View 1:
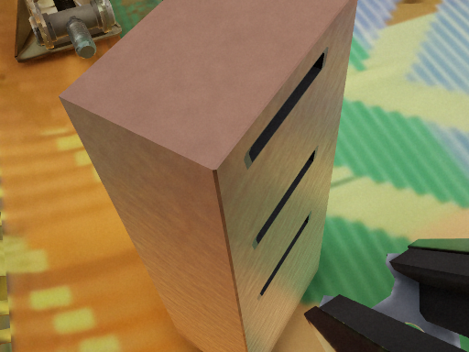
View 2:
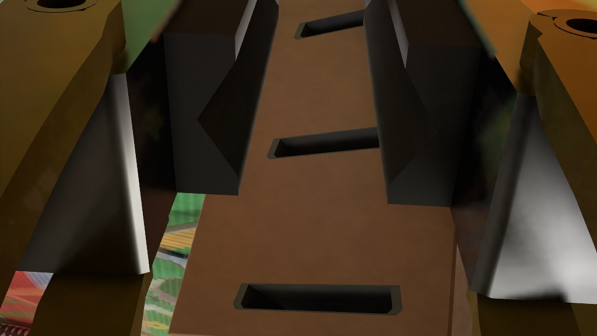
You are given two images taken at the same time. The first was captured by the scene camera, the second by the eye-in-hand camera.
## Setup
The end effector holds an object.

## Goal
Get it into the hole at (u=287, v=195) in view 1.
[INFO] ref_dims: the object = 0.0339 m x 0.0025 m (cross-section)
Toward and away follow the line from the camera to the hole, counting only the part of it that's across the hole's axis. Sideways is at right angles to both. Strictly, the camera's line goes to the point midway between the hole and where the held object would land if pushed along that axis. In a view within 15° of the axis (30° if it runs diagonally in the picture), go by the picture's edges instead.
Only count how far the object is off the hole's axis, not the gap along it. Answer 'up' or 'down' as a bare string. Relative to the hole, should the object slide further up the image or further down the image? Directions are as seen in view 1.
up
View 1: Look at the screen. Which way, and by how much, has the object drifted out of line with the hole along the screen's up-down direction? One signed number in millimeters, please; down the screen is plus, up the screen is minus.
+13 mm
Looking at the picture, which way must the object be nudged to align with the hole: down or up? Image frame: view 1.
Up
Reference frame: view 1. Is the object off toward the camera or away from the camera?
away from the camera
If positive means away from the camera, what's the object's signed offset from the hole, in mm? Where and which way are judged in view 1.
+12 mm
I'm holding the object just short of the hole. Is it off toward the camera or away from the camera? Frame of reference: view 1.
It's off away from the camera.
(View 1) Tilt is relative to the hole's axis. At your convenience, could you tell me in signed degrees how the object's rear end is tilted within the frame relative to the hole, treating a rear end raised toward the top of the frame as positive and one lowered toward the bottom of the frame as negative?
-29°
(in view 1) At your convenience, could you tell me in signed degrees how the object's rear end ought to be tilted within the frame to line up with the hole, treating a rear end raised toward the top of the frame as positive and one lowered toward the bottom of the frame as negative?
+29°
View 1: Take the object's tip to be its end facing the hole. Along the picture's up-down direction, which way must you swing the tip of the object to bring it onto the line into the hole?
Downward
